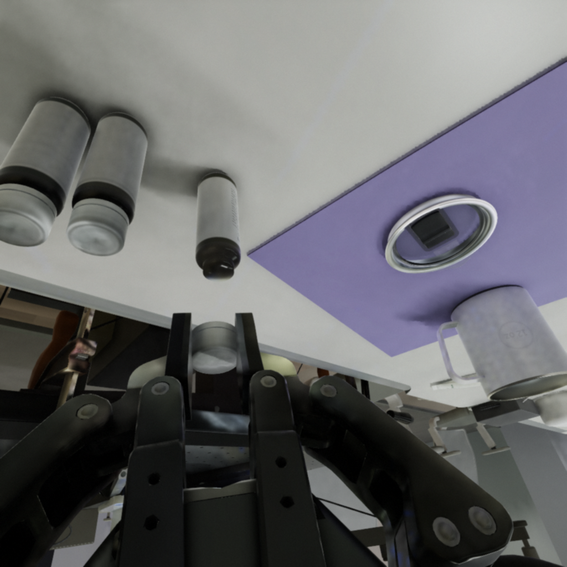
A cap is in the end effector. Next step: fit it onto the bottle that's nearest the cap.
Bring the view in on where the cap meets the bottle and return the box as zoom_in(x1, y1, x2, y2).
zoom_in(140, 220, 320, 400)
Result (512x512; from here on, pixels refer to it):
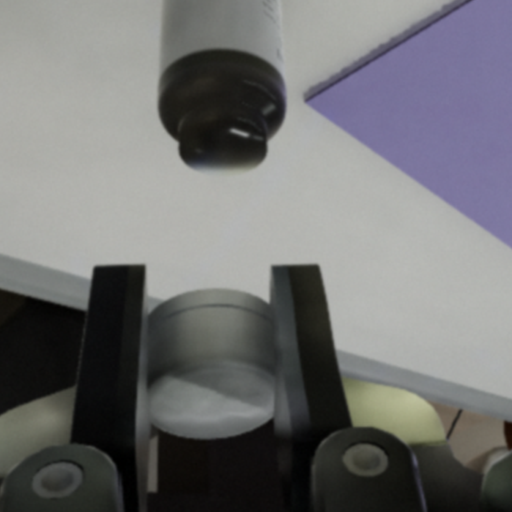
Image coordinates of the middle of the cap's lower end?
x=212, y=329
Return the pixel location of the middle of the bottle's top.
x=223, y=150
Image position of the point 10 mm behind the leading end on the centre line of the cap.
x=213, y=383
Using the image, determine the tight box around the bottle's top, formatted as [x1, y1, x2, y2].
[178, 123, 267, 176]
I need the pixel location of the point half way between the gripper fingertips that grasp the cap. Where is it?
x=211, y=318
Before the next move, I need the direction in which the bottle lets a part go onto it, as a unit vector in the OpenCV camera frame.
[-0.12, -0.82, 0.57]
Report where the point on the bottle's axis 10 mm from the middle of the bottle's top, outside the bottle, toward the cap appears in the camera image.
x=224, y=195
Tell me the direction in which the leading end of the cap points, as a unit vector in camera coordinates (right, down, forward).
[-0.16, -0.70, 0.69]
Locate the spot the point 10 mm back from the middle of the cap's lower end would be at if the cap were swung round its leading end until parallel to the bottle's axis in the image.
x=212, y=389
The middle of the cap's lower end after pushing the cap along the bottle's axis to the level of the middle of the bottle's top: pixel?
x=211, y=138
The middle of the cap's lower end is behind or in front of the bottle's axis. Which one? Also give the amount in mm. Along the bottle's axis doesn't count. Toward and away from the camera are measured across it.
in front, 3.8 mm
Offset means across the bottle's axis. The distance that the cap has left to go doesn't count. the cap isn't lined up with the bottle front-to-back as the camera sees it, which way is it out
forward, toward the camera
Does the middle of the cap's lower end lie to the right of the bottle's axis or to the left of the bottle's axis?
left
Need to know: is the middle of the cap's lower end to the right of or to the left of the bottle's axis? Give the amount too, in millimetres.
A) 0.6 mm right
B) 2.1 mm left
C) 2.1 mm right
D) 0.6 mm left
B
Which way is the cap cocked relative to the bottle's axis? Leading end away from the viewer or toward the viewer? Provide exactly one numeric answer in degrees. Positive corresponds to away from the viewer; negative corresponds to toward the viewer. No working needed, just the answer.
9.9
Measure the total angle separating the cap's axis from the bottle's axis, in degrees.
10.0°
